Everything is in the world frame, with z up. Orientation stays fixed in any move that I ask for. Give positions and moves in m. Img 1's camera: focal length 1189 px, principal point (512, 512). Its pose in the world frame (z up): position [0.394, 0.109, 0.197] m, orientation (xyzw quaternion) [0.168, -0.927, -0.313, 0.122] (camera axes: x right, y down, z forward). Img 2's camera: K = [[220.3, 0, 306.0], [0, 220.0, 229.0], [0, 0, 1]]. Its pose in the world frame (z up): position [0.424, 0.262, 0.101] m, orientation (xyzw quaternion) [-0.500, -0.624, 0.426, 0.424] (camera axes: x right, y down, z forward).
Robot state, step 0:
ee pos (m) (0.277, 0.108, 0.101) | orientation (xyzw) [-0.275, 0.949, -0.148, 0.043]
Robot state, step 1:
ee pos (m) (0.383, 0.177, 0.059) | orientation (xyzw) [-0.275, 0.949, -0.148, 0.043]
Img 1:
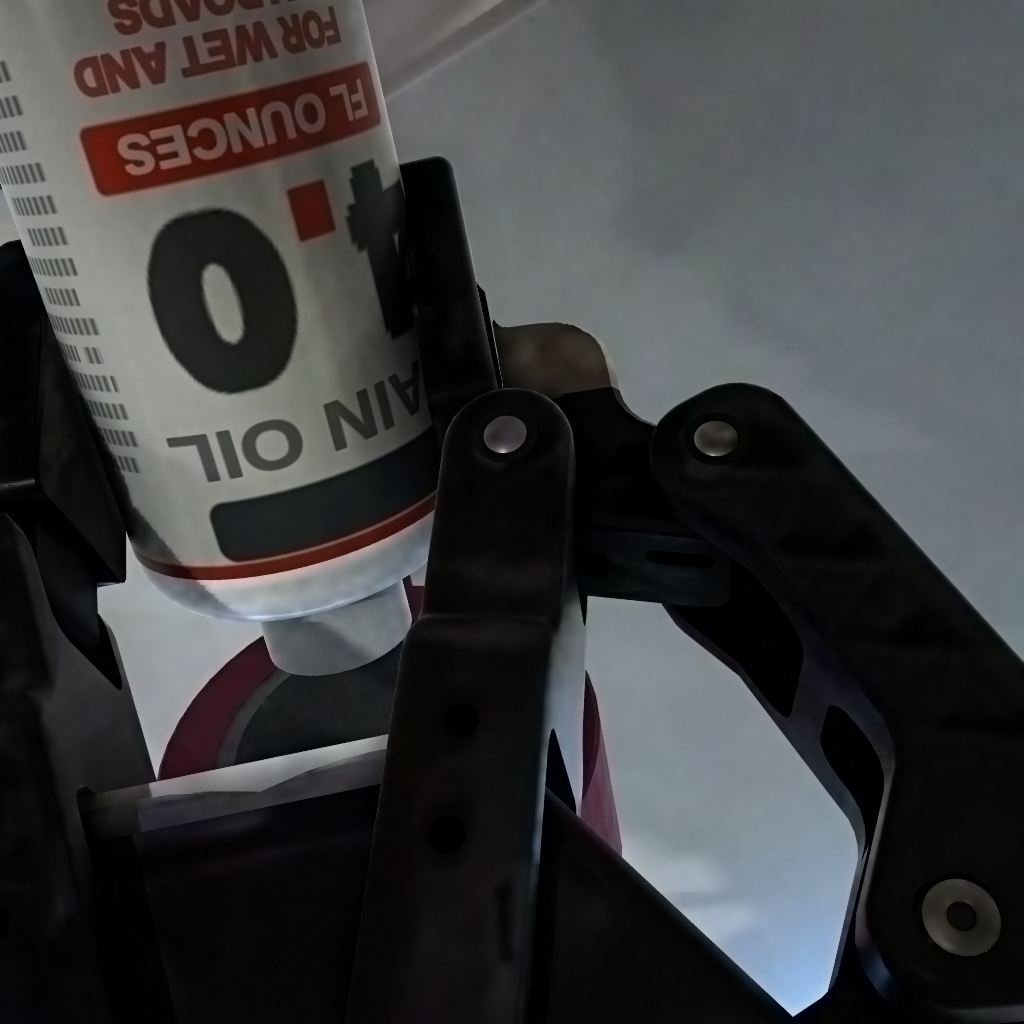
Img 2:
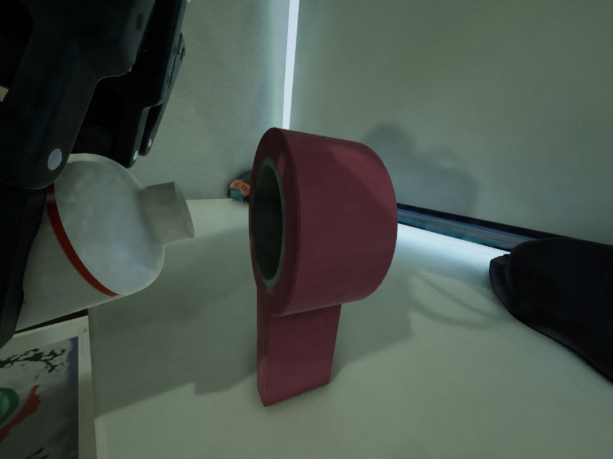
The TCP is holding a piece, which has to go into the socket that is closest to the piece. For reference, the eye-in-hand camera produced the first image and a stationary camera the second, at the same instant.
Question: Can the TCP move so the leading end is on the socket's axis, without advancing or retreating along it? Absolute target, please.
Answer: (0.384, 0.178, 0.055)
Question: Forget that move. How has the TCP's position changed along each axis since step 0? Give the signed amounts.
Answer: (0.106, 0.069, -0.042)
